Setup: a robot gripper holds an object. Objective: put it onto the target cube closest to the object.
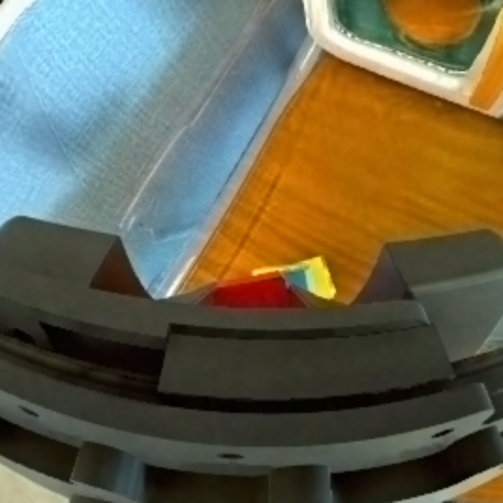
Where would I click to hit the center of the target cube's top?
(279, 302)

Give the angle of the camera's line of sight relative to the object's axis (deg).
11°

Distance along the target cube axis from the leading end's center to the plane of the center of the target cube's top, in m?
Unclear from nearly end-on: roughly 0.0020 to 0.0220 m. A side view would help.

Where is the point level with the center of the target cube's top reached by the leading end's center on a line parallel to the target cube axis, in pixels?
(260, 301)

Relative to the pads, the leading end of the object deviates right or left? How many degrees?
Hard to tell from this view: somewhere between 28° left and 24° right. I'd look again from closer, or from another side.

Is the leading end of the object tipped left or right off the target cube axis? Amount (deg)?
Can't tell exactly from this view: probably between 40° left and 9° left. I'd look again from closer, or from another side.

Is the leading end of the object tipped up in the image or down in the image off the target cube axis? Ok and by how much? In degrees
Hard to tell from this view: probably between 7° up and 24° down. I'd look again from closer, or from another side.

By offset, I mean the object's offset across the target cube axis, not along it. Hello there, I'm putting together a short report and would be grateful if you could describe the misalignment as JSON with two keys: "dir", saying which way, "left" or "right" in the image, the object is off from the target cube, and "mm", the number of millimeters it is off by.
{"dir": "left", "mm": 9.0}

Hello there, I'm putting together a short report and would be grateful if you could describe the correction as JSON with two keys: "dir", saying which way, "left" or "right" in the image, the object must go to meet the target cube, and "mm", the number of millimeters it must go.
{"dir": "right", "mm": 9.0}
